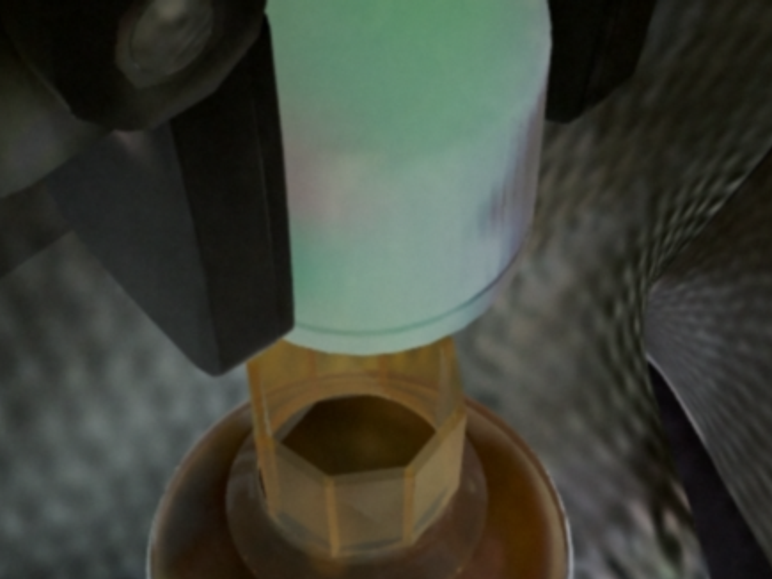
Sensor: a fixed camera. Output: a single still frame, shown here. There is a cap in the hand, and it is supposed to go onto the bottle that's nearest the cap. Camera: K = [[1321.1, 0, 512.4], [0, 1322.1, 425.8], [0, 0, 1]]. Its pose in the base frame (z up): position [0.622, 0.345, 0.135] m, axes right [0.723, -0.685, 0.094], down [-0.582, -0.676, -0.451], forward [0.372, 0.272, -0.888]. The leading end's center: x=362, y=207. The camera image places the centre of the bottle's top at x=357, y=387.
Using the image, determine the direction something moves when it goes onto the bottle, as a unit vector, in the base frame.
[0.00, 0.00, -1.00]

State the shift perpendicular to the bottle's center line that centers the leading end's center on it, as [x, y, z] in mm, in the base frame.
[1.1, 2.7, 0.0]

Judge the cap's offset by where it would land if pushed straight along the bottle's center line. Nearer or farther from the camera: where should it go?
farther

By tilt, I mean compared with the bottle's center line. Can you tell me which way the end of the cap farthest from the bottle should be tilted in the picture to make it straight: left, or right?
Right

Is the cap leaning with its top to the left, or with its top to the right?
Top to the left

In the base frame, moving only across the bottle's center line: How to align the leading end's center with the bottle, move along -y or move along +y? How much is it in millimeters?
+y, 3 mm

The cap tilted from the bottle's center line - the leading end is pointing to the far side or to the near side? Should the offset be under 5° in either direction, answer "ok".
ok

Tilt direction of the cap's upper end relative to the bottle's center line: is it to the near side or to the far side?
Far side

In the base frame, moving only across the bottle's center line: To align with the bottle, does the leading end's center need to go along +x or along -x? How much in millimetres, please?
+x, 1 mm

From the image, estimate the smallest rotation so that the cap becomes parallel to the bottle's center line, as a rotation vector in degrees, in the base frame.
[4, 1, 0]

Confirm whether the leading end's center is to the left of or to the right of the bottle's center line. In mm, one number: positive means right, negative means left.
1

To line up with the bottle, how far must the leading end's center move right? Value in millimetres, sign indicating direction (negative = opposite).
-1

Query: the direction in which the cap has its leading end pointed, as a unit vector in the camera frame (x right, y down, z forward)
[-0.04, 0.49, 0.87]

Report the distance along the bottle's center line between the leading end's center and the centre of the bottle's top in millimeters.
38 mm

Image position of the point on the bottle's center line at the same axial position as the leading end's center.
x=352, y=181

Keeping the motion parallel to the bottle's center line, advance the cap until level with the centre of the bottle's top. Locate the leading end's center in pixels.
x=365, y=408

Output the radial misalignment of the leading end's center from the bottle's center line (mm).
3 mm
